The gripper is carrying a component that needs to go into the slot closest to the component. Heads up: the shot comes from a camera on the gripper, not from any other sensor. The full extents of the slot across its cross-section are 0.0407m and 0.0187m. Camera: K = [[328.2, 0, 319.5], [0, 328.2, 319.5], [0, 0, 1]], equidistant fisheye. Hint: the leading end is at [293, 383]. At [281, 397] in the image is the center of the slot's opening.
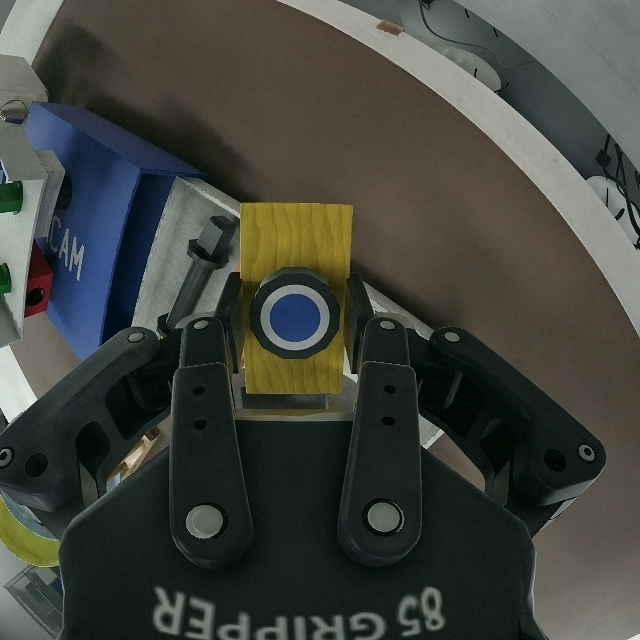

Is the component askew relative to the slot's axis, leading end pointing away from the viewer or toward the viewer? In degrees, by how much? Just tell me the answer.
1° away

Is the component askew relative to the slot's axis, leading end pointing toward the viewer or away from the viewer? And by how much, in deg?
1° away

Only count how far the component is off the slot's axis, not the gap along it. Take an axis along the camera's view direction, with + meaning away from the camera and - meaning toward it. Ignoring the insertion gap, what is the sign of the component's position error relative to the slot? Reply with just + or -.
+

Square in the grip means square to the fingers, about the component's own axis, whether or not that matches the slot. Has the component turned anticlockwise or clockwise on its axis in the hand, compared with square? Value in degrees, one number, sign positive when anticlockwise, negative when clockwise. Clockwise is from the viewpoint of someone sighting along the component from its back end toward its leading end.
1

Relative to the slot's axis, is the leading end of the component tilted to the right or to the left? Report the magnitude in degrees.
1° left

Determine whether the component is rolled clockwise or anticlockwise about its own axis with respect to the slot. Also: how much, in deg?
3° anticlockwise

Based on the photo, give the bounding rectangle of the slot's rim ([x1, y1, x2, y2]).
[232, 387, 328, 408]

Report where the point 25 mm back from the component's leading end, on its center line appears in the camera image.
[293, 330]

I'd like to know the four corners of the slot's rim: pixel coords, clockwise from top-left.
[240, 387], [326, 387], [328, 408], [232, 408]

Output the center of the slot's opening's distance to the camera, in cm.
14.7 cm

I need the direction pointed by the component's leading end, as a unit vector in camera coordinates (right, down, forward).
[-0.03, 0.95, 0.32]

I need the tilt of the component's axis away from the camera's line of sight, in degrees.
60

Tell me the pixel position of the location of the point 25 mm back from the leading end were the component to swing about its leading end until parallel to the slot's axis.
[292, 330]
